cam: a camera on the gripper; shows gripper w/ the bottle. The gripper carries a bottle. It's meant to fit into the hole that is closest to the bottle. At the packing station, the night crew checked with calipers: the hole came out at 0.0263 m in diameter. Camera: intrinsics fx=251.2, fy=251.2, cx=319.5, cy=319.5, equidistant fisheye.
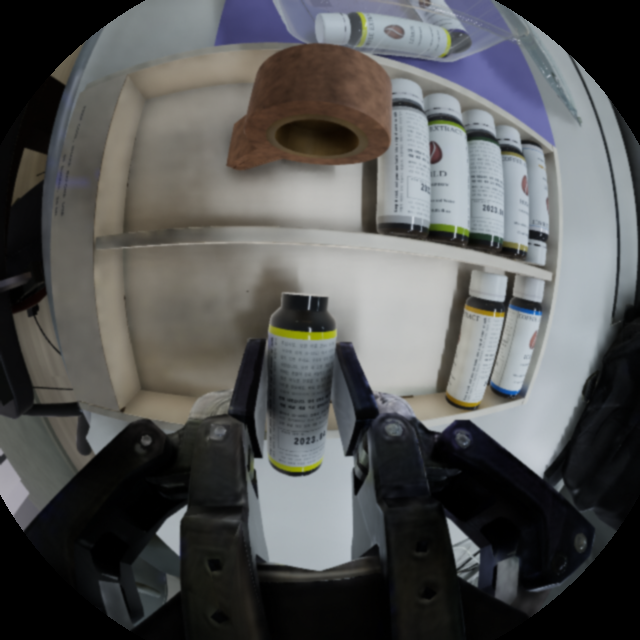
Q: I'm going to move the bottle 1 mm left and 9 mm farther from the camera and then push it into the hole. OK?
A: Not yet. That move goes the wrong way. Tilt the bottle's back end 6° farther from the camera, pivoting on its leading end. Move the bottle 1 mm left and 9 mm closer to the camera. Then slide it straight in.

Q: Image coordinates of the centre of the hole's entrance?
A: [316, 139]

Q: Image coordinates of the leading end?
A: [305, 294]

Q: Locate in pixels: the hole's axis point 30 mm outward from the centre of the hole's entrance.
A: [307, 229]

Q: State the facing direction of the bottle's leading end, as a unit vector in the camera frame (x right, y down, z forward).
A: [0.08, -0.99, -0.14]

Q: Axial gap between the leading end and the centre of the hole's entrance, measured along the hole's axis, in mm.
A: 51 mm

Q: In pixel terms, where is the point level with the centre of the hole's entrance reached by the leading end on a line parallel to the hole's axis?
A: [319, 151]

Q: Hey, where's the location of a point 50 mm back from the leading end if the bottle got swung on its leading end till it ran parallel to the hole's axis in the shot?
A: [296, 416]
